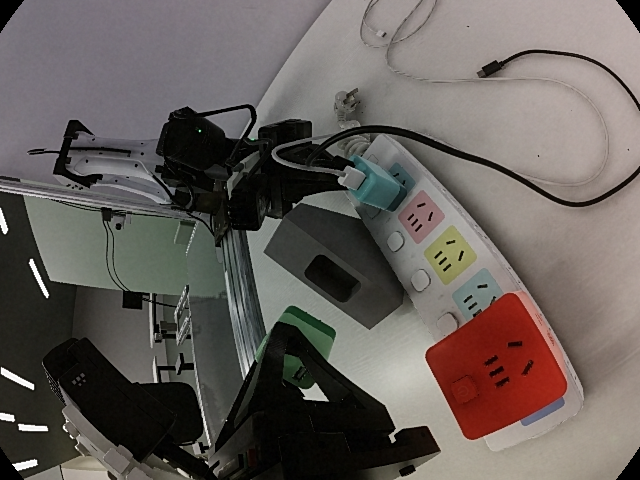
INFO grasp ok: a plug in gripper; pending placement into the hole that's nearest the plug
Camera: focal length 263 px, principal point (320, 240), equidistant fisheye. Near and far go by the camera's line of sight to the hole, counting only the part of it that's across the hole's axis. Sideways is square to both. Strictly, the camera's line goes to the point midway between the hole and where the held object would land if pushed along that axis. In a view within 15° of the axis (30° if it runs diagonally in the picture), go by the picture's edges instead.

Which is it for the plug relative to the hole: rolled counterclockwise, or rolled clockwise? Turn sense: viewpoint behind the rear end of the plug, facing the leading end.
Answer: counterclockwise

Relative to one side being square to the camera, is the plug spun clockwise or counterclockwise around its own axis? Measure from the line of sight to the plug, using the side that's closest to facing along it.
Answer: clockwise

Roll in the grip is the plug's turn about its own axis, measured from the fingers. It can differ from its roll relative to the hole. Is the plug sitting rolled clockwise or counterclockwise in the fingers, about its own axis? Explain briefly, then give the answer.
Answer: Across its leading end, its midline runs from (304, 313) to (319, 322)
Square in the fingers, that would run from (304, 313) to (319, 323)
So it's rolled about 2° counterclockwise
Answer: counterclockwise

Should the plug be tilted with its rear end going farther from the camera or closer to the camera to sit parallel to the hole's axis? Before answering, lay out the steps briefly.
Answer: If it were straight, the plug would be seen about 48° from end-on
It's seen about 33° from end-on
Its rear end leans 48 - 33 = 15° closer to the camera, so its leading end points farther from the camera
Answer: farther

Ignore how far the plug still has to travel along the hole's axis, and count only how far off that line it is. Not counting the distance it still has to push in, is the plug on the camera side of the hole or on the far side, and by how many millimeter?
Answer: On the far side, 21.9 mm.

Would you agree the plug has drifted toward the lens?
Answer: No
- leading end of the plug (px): (312, 318)
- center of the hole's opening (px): (332, 279)
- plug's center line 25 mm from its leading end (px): (303, 334)
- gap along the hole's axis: 27.8 mm
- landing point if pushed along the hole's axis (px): (323, 297)
